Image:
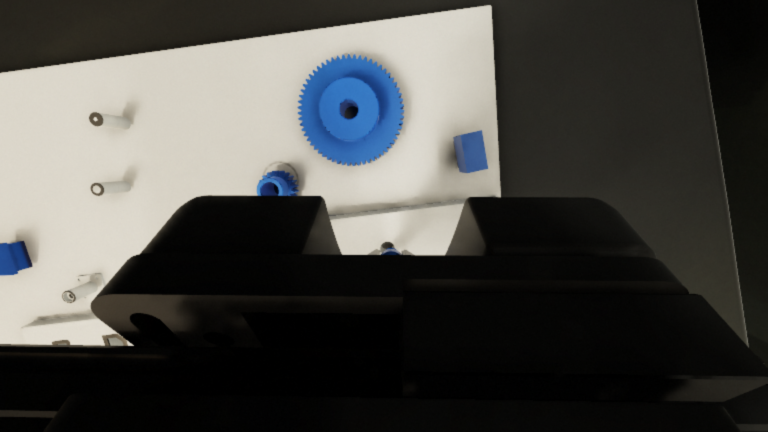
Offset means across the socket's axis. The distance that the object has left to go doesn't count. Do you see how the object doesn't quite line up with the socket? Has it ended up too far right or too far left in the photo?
It's ended up too far right.
